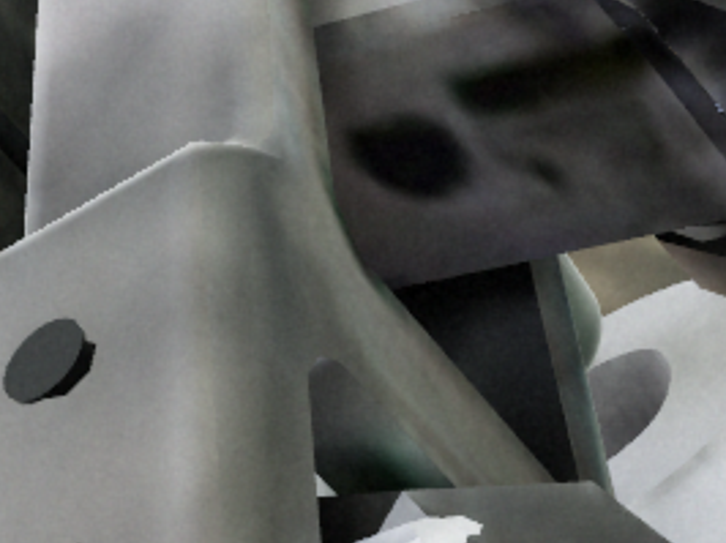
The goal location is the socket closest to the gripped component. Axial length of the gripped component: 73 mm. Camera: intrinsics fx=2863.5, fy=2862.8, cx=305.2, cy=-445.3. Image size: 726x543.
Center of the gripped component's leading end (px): (545, 379)
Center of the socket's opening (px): (588, 419)
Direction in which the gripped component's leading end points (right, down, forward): [0.56, 0.83, 0.05]
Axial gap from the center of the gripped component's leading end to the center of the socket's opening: 2.6 mm
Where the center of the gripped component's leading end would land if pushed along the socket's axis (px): (569, 415)

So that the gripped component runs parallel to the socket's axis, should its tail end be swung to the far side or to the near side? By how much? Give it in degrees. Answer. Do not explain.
0 degrees

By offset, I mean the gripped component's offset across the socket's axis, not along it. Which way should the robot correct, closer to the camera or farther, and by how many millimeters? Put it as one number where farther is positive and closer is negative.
-2.4 mm

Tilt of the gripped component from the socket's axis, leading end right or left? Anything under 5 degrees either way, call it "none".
none

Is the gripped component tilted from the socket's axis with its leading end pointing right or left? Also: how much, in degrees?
Right, 1 degree
